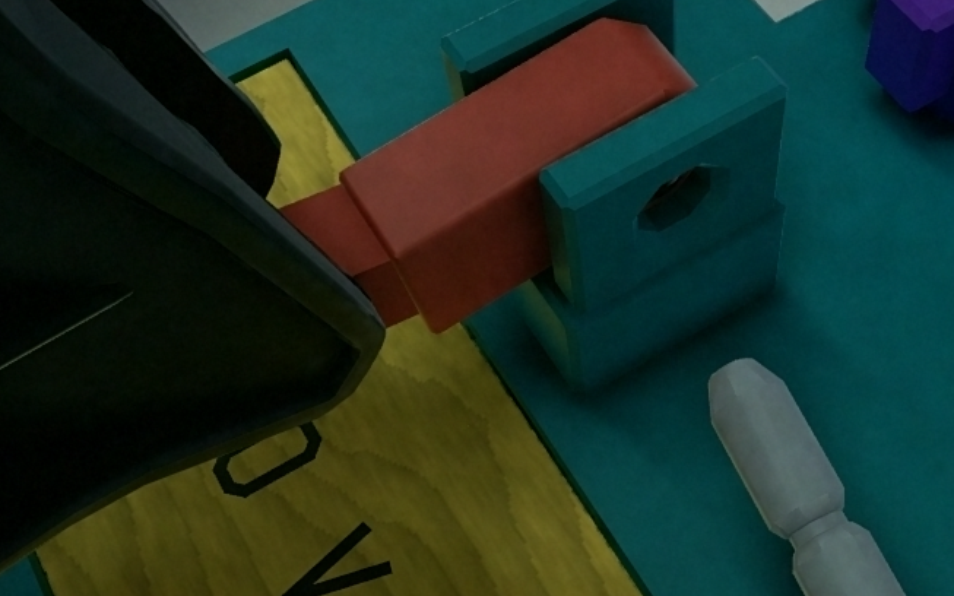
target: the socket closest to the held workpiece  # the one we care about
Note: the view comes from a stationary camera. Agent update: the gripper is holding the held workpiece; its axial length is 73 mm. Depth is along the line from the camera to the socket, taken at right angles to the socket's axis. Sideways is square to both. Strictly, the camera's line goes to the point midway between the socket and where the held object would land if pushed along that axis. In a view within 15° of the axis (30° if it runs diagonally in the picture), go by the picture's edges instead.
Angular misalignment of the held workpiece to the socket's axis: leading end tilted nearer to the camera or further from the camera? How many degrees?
Nearer, 6.2 degrees
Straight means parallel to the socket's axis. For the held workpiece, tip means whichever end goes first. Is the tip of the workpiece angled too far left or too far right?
Too far right
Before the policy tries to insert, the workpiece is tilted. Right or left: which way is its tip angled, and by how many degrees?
Right, 7.3 degrees
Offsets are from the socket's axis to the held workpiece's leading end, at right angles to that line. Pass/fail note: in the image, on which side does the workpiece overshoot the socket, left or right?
Left
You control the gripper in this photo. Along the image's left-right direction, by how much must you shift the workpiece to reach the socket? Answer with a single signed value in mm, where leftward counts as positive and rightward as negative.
-6 mm
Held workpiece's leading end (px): [728, 369]
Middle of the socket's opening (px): [681, 207]
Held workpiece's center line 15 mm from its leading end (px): [799, 495]
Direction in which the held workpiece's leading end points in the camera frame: [-0.43, -0.85, 0.31]
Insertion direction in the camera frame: [-0.50, -0.75, 0.42]
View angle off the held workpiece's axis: 75.0 degrees
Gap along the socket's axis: 19 mm
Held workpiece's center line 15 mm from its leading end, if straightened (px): [812, 482]
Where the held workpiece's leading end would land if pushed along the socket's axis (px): [634, 241]
